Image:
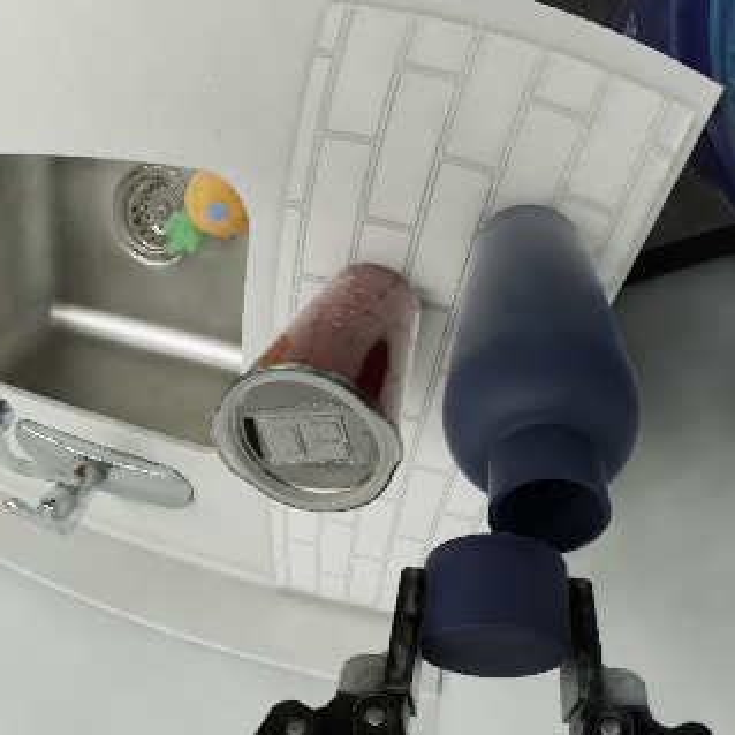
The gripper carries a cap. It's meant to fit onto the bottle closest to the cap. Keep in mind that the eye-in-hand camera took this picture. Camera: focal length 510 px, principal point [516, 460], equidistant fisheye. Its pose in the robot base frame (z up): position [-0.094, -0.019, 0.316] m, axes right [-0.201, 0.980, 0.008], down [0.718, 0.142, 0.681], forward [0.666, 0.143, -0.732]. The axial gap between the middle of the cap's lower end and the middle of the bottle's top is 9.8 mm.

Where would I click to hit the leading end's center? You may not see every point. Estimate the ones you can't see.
[496, 569]

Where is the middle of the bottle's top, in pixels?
[549, 518]

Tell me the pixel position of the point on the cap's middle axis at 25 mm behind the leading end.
[493, 648]

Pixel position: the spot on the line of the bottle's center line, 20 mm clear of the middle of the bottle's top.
[553, 574]

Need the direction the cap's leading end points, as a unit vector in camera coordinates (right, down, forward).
[0.01, -0.75, 0.66]

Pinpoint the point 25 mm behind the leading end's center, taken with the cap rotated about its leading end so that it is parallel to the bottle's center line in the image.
[494, 645]

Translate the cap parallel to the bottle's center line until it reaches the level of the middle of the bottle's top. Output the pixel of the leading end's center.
[496, 543]

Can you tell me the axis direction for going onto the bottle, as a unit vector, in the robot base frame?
[0.00, 0.00, -1.00]

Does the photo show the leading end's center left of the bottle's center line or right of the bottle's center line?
left

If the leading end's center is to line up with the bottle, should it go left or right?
right

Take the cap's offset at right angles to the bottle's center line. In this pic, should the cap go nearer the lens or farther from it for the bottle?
Nearer

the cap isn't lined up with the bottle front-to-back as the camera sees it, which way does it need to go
forward, toward the camera

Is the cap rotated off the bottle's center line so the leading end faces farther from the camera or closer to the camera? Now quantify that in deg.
closer, 6°

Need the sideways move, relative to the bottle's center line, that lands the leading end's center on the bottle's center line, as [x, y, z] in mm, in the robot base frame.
[-15.0, 13.0, 0.0]
